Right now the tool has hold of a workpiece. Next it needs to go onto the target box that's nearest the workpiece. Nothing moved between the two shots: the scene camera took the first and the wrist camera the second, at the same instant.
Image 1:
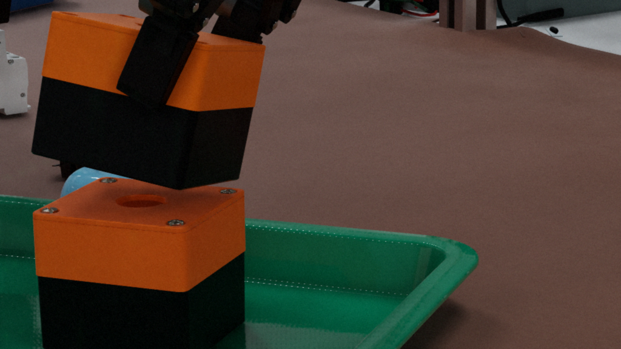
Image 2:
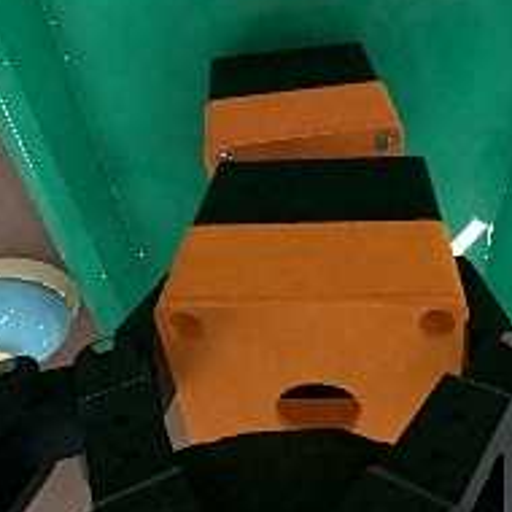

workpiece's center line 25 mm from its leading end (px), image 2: (323, 297)
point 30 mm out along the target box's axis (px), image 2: (322, 276)
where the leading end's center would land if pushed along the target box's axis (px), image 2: (319, 212)
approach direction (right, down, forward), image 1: [0.01, 0.97, 0.25]
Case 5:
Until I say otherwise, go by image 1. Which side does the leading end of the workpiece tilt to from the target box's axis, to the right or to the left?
left
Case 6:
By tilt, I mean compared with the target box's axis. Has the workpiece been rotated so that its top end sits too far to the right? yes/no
yes
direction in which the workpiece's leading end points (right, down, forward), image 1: [-0.19, 0.97, 0.14]
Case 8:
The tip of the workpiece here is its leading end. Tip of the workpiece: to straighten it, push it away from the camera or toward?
Away
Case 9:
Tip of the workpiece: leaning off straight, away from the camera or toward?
Toward
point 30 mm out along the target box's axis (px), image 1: (138, 138)
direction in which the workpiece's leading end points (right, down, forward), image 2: [0.04, -0.49, 0.87]
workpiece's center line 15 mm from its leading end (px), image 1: (142, 135)
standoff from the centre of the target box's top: 17 mm
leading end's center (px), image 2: (325, 246)
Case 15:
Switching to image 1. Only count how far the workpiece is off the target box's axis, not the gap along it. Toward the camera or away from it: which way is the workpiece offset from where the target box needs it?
Toward
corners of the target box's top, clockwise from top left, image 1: (28, 213), (102, 175), (247, 188), (183, 228)
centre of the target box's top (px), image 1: (140, 200)
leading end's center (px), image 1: (137, 166)
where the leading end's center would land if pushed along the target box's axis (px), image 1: (138, 202)
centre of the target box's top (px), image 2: (311, 214)
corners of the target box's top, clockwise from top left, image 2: (200, 149), (405, 123), (396, 265), (233, 290)
